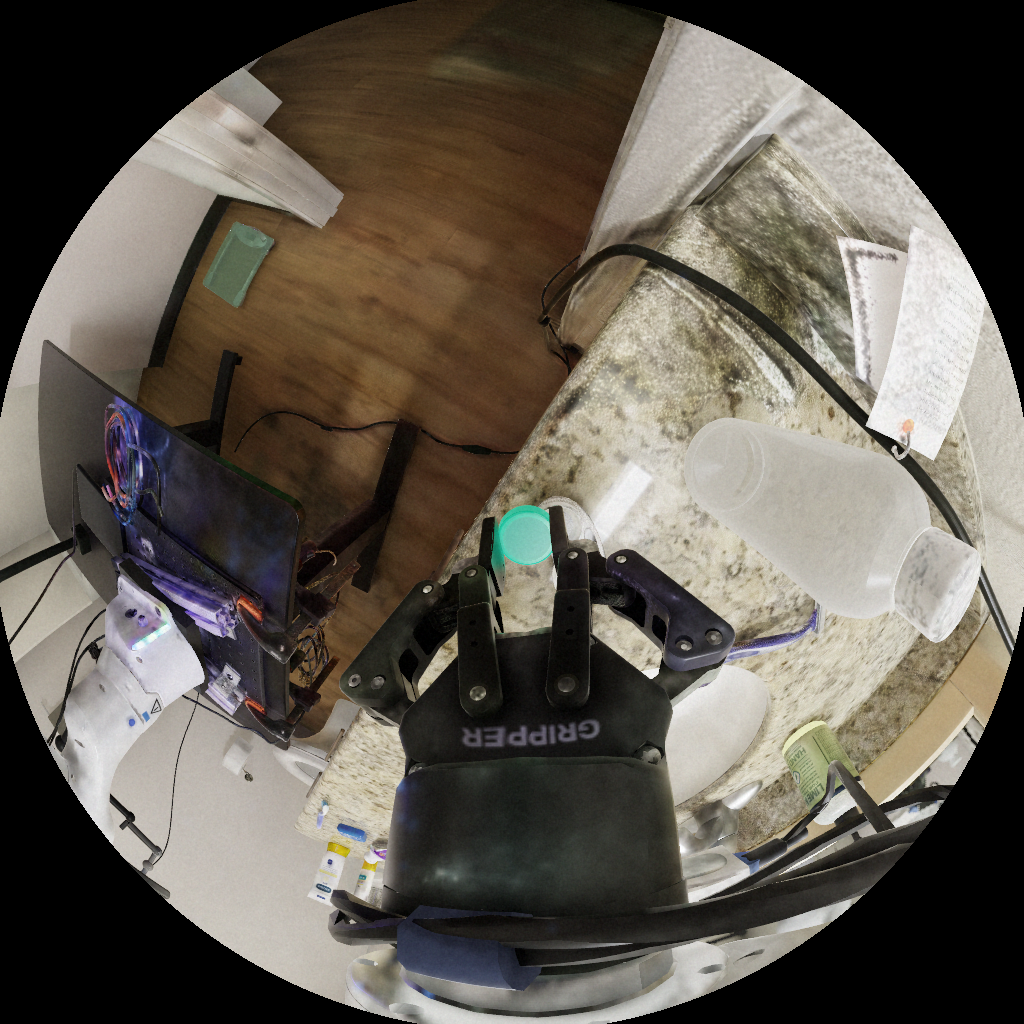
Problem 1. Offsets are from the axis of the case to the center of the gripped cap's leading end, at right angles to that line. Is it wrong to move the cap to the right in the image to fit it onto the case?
No
